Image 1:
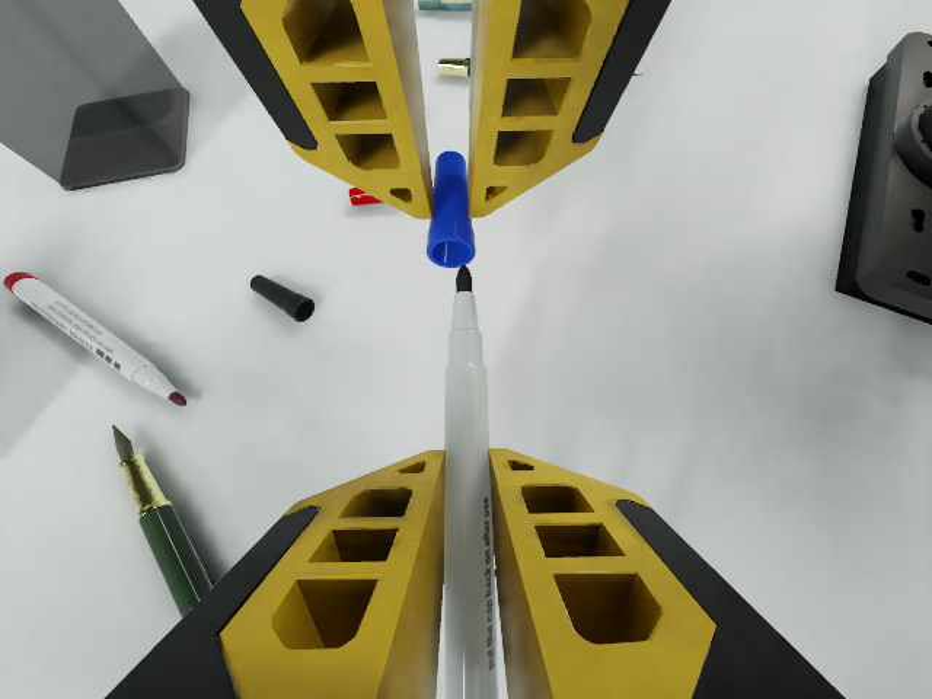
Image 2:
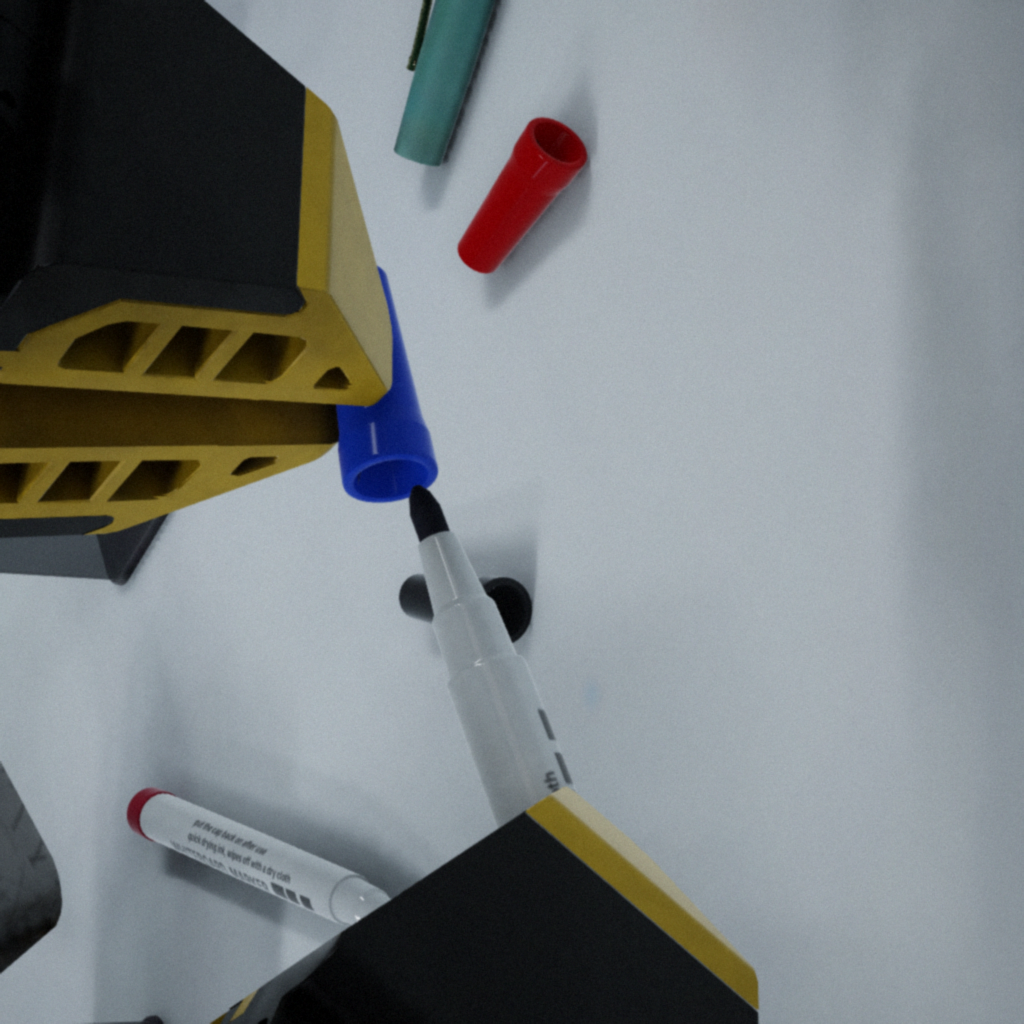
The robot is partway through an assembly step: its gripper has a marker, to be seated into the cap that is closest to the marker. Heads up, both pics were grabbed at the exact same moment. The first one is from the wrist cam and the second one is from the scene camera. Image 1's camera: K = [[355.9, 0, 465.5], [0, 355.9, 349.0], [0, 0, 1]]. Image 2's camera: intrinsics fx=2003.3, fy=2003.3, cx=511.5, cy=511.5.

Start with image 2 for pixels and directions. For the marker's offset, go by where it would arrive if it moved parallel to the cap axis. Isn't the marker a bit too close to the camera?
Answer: Yes
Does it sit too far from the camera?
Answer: No.
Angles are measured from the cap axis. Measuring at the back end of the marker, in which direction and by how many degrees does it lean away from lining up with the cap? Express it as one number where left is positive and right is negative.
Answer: -9.2°
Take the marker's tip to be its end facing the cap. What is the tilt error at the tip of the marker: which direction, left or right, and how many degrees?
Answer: Left, 9.2°
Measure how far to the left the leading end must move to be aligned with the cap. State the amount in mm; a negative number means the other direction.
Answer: +3.3
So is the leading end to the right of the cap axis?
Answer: Yes
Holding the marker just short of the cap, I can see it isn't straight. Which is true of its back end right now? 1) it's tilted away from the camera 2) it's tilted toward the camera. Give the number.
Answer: 1
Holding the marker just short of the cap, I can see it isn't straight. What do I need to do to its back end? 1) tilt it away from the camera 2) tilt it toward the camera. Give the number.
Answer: 2
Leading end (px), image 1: (463, 265)
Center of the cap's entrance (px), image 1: (451, 254)
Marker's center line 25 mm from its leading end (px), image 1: (465, 352)
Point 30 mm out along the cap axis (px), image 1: (451, 353)
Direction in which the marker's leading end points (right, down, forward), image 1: [-0.02, -0.98, 0.19]
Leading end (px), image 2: (416, 486)
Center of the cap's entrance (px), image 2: (391, 479)
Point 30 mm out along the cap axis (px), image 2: (425, 669)
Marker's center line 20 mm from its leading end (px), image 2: (463, 612)
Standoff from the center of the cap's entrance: 2.8 mm
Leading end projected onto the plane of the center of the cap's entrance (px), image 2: (412, 469)
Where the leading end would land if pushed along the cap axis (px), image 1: (463, 257)
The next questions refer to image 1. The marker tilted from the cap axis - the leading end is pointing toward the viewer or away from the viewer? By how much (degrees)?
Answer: Toward, 11.6°
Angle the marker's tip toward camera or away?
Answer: away
